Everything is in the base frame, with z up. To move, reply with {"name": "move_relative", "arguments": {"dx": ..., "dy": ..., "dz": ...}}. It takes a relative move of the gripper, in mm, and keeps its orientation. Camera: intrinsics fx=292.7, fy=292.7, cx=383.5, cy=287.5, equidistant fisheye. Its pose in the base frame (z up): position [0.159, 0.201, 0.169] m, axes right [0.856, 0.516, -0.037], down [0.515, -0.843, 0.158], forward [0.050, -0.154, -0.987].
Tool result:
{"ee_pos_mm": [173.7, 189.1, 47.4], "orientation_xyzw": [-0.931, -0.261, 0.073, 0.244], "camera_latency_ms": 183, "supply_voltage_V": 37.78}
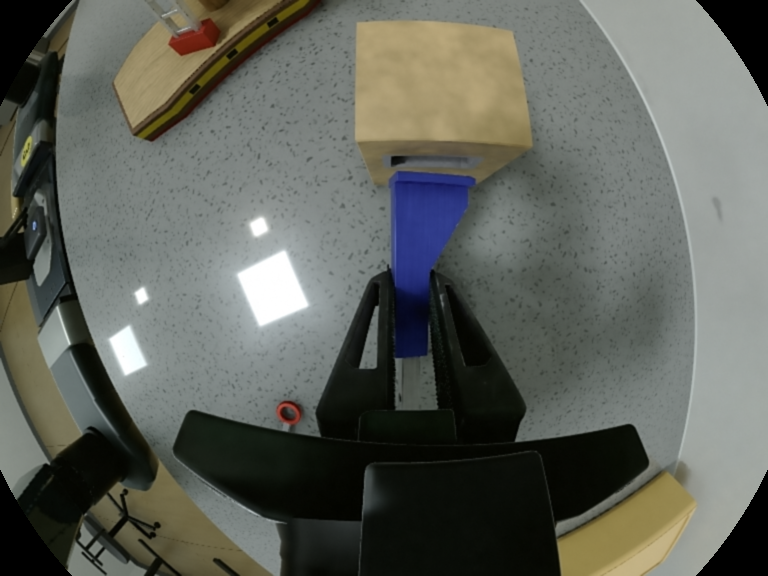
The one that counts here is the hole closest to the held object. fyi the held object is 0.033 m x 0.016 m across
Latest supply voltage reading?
37.78 V
